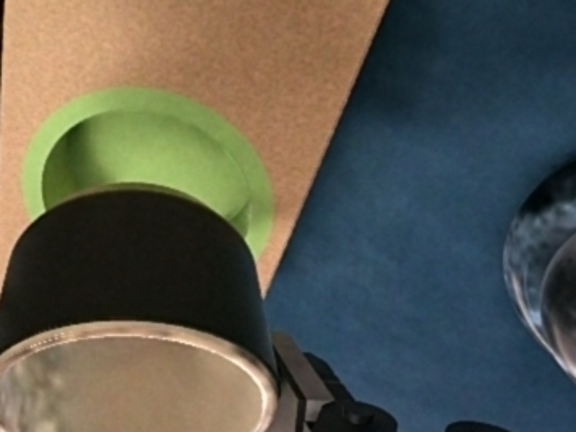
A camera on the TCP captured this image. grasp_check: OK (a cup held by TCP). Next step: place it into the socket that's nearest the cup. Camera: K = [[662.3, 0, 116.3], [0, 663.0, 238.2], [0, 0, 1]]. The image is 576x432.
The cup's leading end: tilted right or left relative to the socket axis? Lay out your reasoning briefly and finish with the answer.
Leading end at (132, 253)
30 mm back along its center line: (129, 361)
If it were straight, that would be at (99, 343)
The difference has a component of 34.7 px right
At about 4.83 px/mm, that's 34.7 / 4.83 = 7.2 mm
Its tail end leans asin(7.2 / 30) = 14° that way, so its leading end points left
Final answer: Left

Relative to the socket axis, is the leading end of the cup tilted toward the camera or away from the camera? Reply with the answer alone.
Toward

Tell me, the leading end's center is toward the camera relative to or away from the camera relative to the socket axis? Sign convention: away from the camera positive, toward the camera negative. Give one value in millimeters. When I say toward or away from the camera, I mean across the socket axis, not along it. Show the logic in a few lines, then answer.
Leading end at (132, 253), socket at (142, 206)
Gap along the axis ≈ 32.1 mm
Pushed straight in, it lands at (157, 182)
Its miss has a component of 27.7 px toward the camera
Scale that way ≈ 2.9 px/mm
Offset = 27.7 / 2.9 = 9.6 mm
Final answer: -9.6

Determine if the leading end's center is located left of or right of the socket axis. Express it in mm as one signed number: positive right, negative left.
+1.6
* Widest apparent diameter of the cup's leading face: 204 px
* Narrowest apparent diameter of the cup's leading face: 134 px
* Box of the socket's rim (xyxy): [41, 108, 251, 287]
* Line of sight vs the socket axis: 37 degrees
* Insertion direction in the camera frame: [0.24, -0.60, 0.77]
